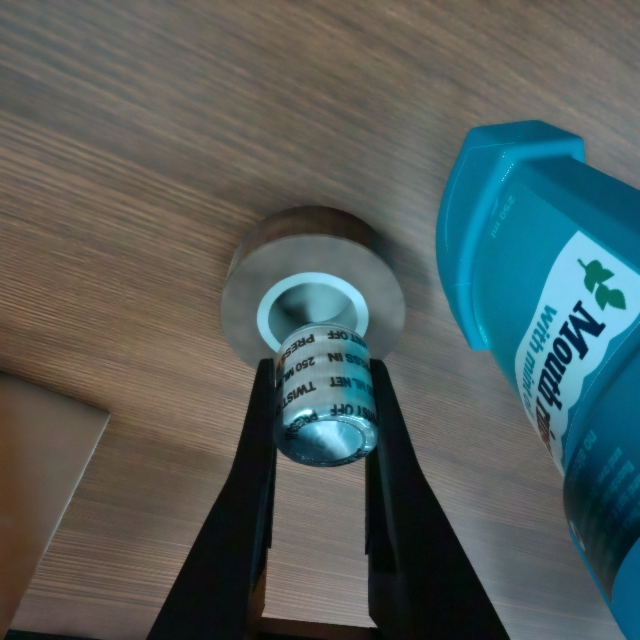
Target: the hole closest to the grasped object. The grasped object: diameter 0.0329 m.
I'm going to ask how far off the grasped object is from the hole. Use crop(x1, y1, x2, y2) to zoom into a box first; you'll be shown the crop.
crop(160, 230, 410, 480)
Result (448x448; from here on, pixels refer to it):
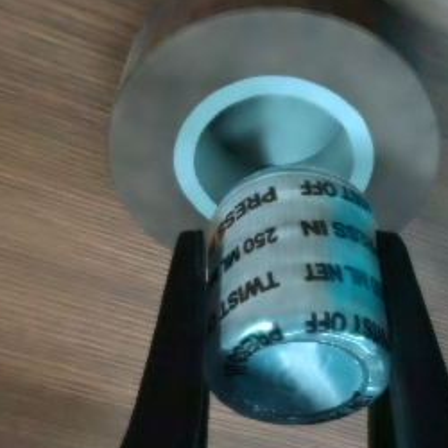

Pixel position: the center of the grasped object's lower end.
[292, 219]

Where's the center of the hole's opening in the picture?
[274, 163]

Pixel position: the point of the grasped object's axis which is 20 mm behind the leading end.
[295, 299]

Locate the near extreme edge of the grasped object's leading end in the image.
[291, 160]

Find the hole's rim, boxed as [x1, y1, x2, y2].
[193, 94, 353, 223]

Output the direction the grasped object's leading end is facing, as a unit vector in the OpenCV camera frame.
[-0.02, -0.65, 0.76]

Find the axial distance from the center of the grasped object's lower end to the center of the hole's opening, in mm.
13.1

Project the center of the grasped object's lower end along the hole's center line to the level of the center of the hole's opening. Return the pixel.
[291, 179]

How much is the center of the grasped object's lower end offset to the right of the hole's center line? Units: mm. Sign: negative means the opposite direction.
3.5

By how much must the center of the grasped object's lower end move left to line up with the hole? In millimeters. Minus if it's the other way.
3.5

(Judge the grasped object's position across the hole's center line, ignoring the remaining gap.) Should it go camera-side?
Yes.

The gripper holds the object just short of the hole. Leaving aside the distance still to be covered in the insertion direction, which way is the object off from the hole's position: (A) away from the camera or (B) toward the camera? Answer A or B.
A

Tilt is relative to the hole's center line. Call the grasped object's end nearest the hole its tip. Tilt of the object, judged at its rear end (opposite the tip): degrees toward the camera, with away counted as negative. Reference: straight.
-5°

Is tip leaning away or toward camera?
toward
